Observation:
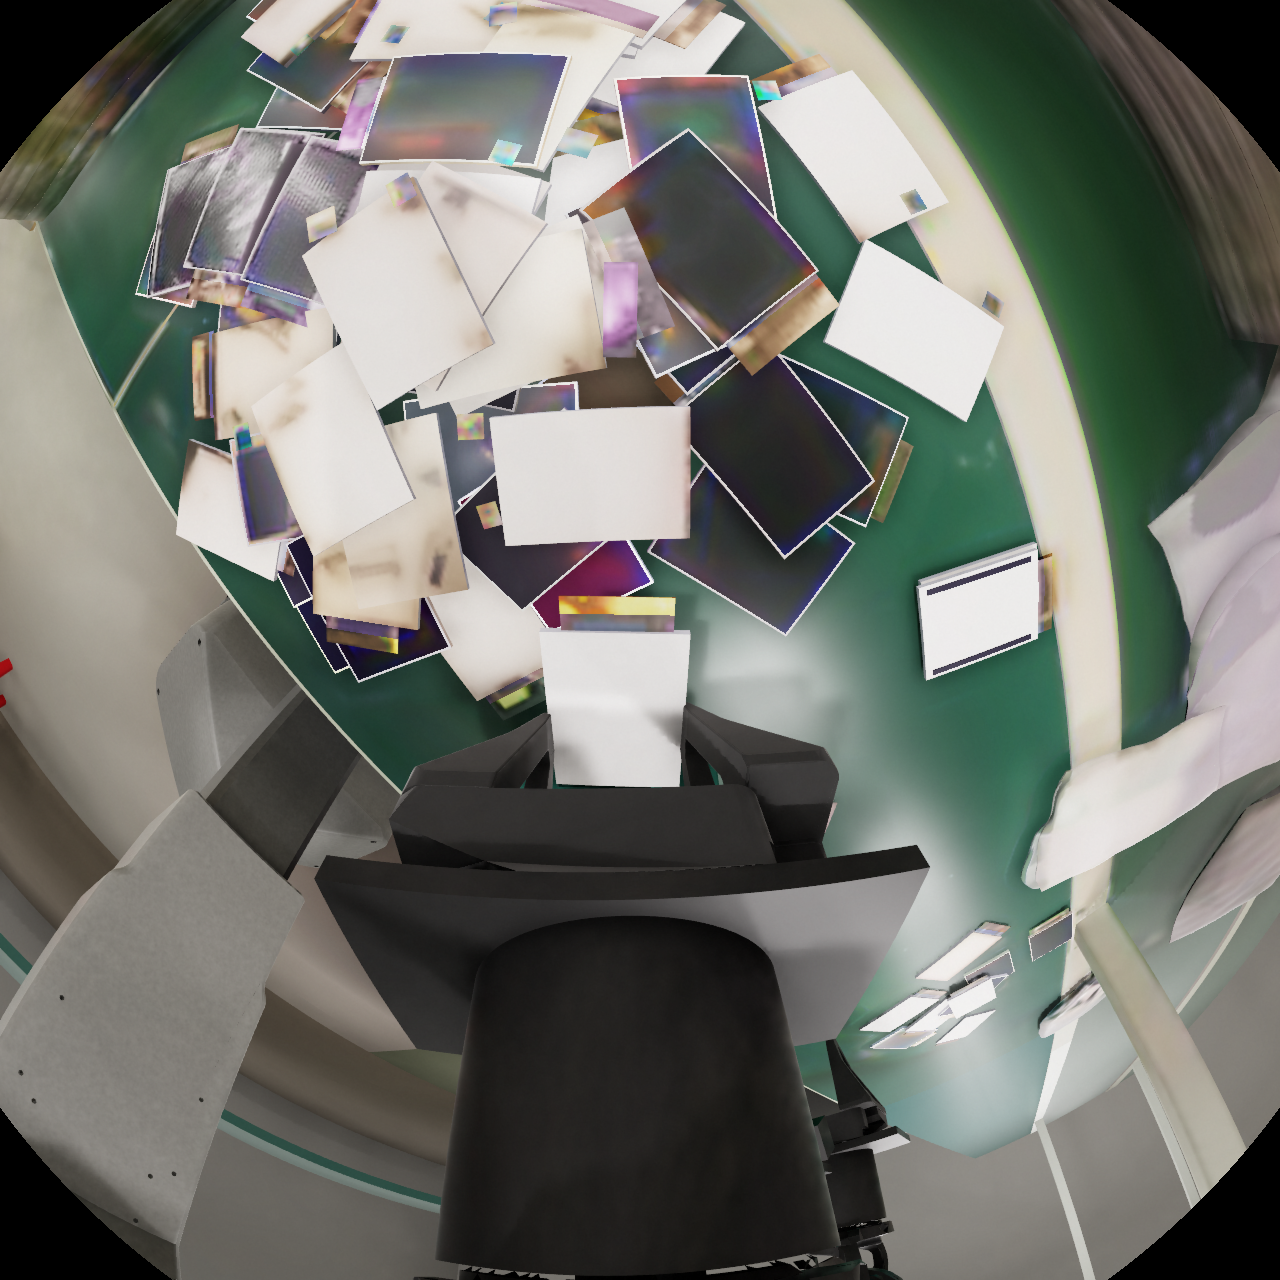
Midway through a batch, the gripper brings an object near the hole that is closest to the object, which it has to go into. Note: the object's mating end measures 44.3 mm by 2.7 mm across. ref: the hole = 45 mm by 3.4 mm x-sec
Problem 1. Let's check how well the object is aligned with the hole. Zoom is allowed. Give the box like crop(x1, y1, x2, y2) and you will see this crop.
crop(440, 500, 800, 860)
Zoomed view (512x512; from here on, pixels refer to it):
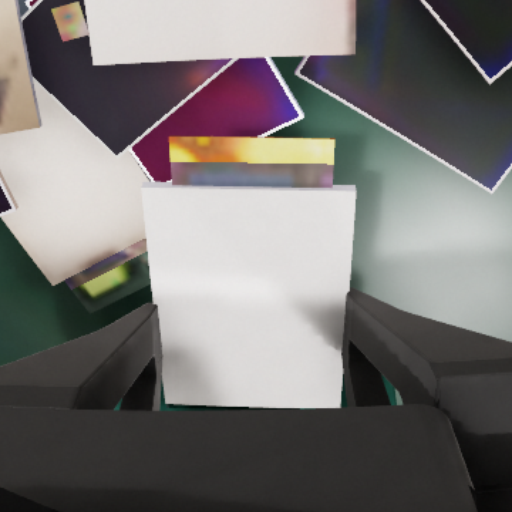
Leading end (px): (252, 403)
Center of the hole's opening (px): (253, 403)
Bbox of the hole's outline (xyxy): [166, 397, 340, 408]
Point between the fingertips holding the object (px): (250, 319)
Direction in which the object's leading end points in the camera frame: [-0.02, 0.86, 0.52]
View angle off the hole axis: 33 degrees
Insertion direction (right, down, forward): [-0.01, 0.74, 0.67]
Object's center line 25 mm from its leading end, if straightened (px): (250, 344)
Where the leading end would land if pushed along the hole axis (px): (252, 412)
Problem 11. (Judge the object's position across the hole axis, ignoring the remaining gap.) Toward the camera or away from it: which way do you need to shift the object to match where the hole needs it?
Away
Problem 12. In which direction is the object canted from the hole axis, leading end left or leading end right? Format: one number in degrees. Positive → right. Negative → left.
-1
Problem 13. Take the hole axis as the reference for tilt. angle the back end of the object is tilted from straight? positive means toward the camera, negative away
-11°
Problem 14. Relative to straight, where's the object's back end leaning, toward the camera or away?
It's leaning away from the camera.
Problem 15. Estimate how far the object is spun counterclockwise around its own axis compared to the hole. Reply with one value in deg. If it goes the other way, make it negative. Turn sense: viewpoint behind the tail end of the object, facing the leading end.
-2
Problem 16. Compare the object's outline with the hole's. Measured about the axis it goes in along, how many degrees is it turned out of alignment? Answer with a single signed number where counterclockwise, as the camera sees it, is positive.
-2 degrees
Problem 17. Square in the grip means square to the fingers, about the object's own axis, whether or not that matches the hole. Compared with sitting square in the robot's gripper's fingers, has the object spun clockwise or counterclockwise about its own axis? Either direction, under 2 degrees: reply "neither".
Clockwise
